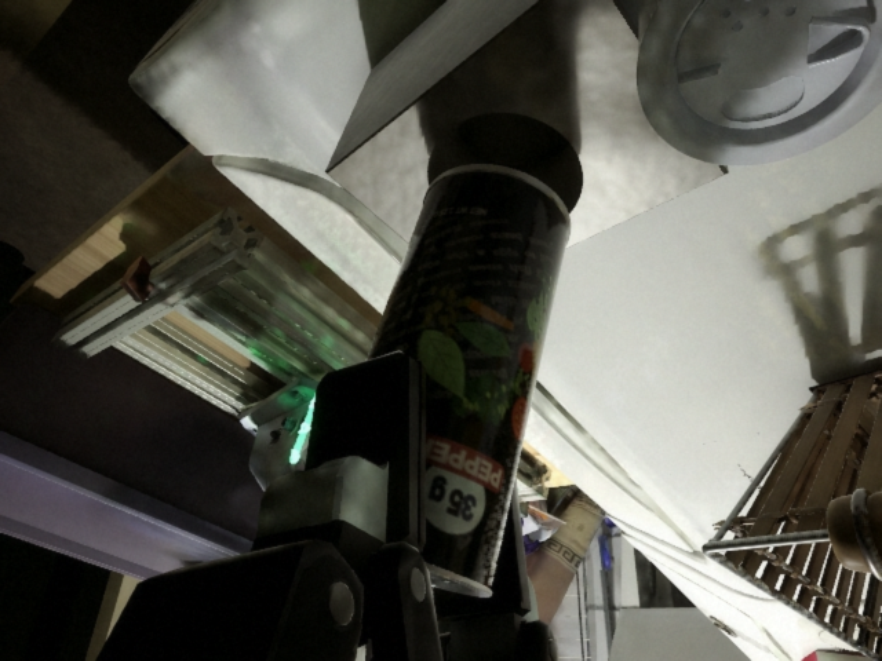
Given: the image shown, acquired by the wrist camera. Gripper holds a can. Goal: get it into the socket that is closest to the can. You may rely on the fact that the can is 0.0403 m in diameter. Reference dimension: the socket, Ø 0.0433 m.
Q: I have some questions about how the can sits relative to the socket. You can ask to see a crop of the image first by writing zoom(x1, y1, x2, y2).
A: zoom(300, 60, 800, 560)
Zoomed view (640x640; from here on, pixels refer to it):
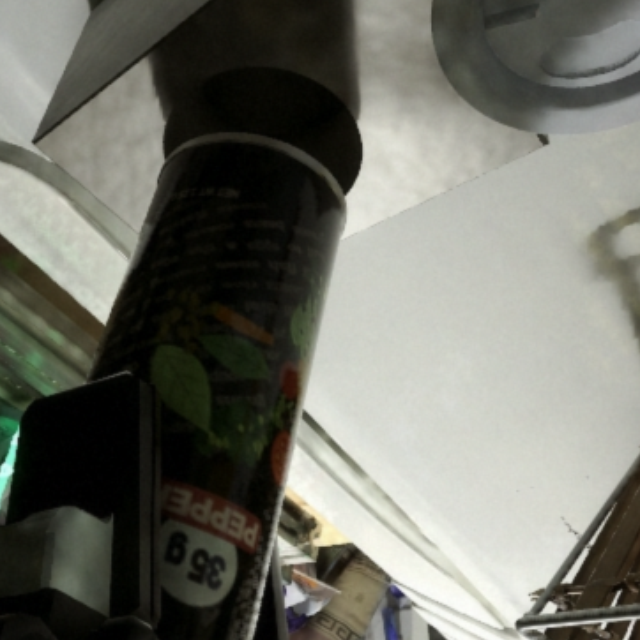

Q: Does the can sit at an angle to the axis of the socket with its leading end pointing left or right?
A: right

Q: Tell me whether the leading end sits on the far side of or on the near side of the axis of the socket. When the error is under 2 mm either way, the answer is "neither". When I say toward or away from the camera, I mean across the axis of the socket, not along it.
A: far side

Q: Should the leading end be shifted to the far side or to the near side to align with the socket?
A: near side

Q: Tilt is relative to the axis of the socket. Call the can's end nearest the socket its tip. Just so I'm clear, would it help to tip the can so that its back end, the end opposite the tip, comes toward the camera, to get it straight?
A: Yes

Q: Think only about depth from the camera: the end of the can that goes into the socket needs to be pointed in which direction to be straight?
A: Away from the camera

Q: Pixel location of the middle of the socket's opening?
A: (260, 155)

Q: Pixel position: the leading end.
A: (251, 201)

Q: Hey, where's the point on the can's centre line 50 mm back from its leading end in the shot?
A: (189, 412)

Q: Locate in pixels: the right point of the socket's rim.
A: (359, 170)

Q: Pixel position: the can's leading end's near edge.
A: (261, 133)

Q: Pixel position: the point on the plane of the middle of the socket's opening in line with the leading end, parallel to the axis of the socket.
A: (257, 164)
